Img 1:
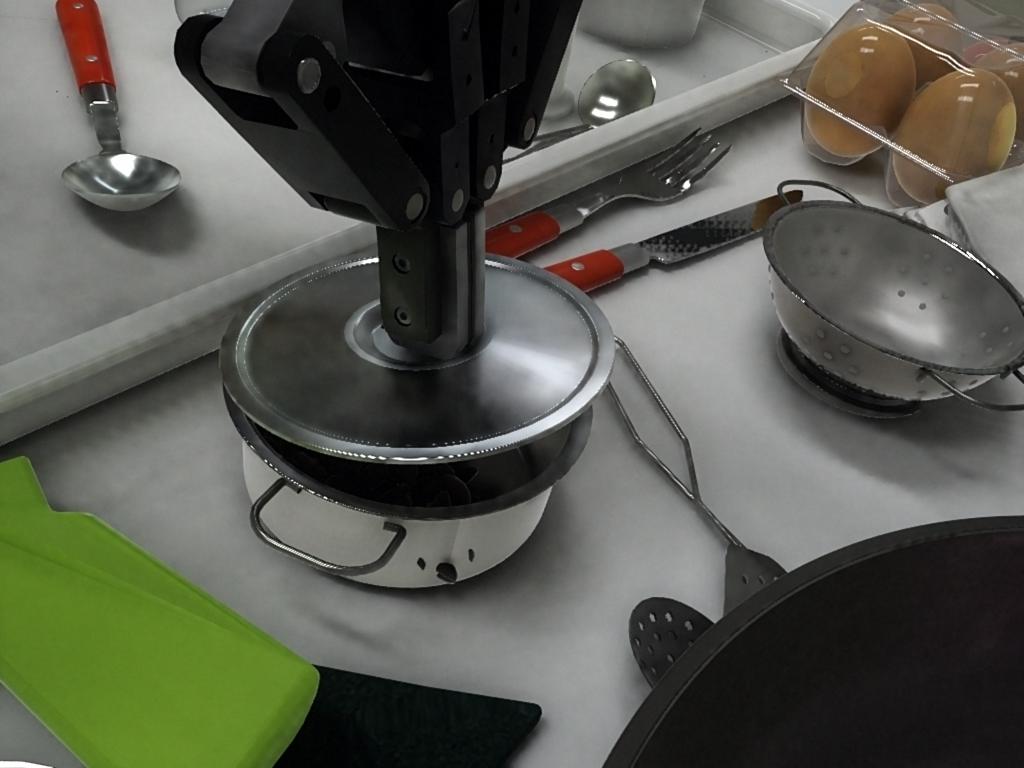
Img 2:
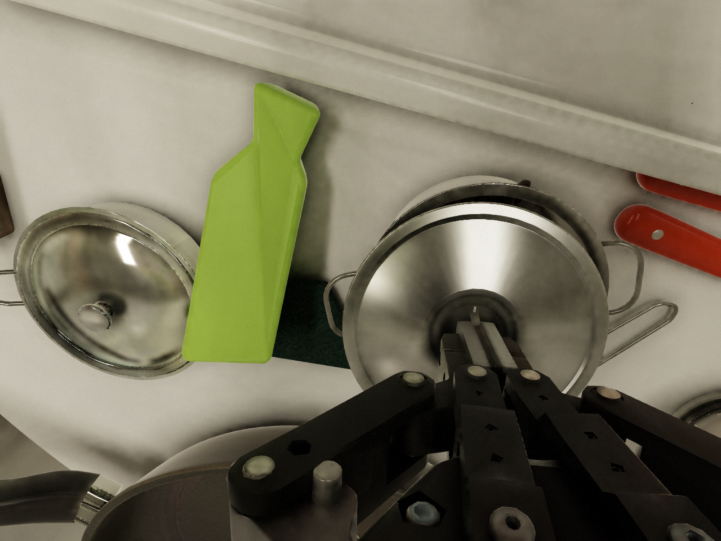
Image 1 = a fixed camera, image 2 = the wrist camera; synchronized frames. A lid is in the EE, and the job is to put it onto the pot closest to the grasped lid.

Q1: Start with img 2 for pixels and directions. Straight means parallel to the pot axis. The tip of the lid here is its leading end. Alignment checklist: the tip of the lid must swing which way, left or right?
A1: right
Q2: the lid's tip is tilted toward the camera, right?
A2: no
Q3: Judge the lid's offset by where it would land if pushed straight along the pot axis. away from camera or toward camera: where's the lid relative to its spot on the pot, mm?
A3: away from camera, 2 mm
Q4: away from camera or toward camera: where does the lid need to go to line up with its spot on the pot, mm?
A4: toward camera, 2 mm
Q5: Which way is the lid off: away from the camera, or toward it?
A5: away
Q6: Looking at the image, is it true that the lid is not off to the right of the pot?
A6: Yes
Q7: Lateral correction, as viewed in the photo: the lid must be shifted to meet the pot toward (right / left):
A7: Right
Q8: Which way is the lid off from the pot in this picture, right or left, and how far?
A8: Left, 7 mm
